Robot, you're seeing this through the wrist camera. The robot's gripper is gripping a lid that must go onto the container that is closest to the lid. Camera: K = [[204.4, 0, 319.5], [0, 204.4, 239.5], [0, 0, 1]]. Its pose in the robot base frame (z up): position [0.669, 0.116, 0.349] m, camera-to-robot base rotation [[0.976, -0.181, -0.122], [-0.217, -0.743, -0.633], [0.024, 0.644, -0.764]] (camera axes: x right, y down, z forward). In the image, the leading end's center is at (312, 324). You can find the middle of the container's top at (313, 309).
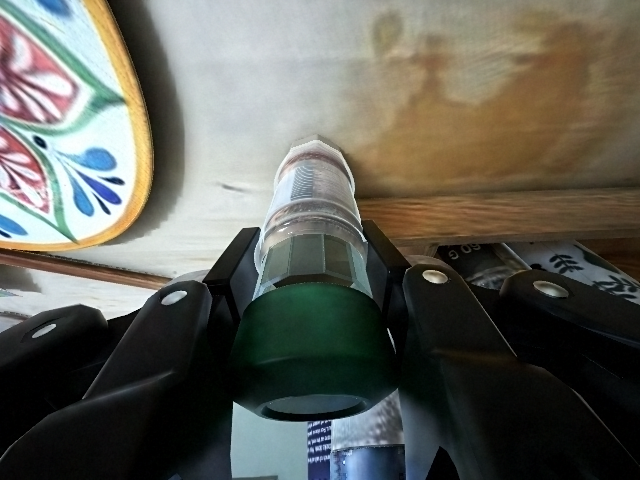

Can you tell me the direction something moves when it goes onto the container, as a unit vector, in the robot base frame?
[0.00, 0.00, -1.00]
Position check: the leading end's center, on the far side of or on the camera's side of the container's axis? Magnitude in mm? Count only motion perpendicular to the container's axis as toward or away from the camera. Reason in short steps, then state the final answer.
Leading end at (312, 324), container at (313, 309)
Gap along the axis ≈ 2.7 mm
Pushed straight on, it lands at (312, 315)
Its miss has a component of 6.8 px away from the camera
Scale that way ≈ 1.81 px/mm
Offset = 6.8 / 1.81 = 3.8 mm
So: 3.8 mm to the far side
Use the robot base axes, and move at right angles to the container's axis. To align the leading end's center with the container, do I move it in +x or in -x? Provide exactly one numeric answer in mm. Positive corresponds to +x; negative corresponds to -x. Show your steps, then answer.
Move right ≈ 0.1 mm, along [0.97, -0.24, 0.00]
Move away from the camera ≈ -3.7 mm, along [-0.24, -0.97, 0.00]
x: 0.1 × 0.97 + -3.7 × -0.24 = 1.0 mm
So: 1.0
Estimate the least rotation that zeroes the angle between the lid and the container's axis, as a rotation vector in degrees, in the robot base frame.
[0, -1, 0]
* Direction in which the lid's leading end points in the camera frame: [-0.05, -0.64, 0.76]
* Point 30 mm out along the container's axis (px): (312, 461)
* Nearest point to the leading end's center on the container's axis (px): (313, 318)
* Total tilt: 1°
